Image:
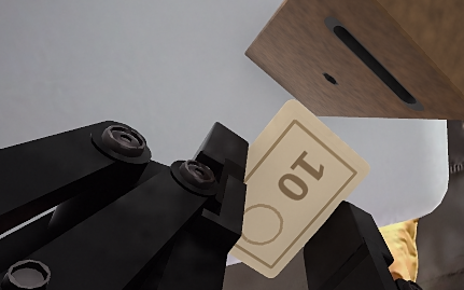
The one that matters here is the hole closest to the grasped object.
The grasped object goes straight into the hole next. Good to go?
No. Swing the grasped object's back end 4 deg right and 8 deg to the near side, pivoting on its leading end. Move the grasped object 1.4 mm left and 2.2 mm to the far side. Then push it straight in.
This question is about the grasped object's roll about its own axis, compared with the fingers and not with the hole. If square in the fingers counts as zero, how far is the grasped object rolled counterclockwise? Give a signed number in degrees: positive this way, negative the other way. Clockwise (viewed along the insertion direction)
-1
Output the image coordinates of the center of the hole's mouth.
(375, 67)
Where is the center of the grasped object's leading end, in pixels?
(334, 133)
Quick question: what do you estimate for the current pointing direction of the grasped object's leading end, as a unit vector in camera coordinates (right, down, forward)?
[0.64, -0.75, -0.16]
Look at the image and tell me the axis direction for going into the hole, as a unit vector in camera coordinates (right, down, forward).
[0.60, -0.80, -0.02]
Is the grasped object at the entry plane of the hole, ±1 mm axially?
No
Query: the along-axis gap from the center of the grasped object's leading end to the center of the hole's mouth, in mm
18.5 mm
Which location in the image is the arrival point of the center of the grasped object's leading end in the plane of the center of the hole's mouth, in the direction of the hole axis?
(383, 67)
